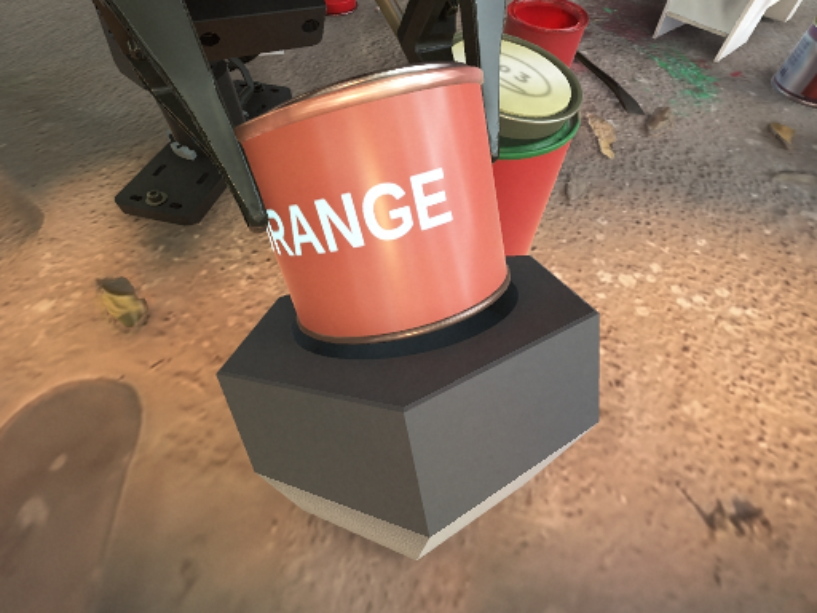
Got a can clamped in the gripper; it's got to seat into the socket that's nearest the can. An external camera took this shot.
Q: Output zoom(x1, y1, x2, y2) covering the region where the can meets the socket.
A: zoom(230, 100, 620, 490)
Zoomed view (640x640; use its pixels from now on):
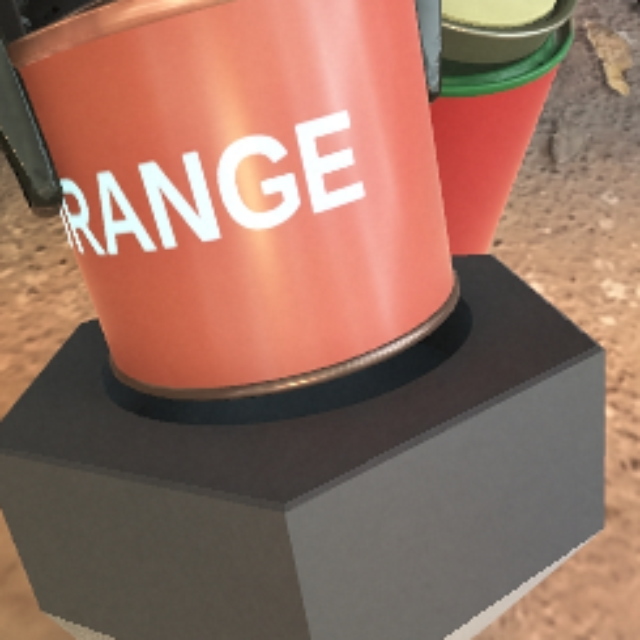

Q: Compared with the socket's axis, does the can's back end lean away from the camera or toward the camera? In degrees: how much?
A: toward, 1°

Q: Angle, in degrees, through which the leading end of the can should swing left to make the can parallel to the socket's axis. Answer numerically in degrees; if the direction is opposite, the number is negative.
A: 3
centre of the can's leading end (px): (282, 313)
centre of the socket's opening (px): (283, 331)
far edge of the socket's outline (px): (274, 280)
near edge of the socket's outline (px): (298, 418)
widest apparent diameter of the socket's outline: 377 px
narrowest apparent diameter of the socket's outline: 138 px
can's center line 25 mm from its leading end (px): (256, 207)
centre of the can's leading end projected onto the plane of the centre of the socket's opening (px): (285, 331)
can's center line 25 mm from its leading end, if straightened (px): (262, 206)
